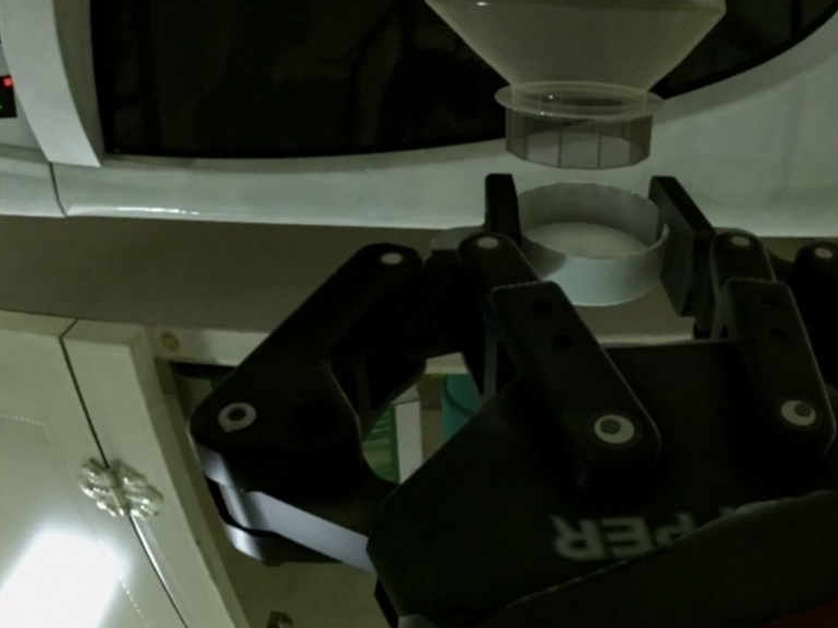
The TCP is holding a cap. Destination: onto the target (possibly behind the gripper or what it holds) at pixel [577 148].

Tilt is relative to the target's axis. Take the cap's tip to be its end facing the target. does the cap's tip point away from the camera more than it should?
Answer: no
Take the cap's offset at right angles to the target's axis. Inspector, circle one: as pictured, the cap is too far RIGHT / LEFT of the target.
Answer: Right
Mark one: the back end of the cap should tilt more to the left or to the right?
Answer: right
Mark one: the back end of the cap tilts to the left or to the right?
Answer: left
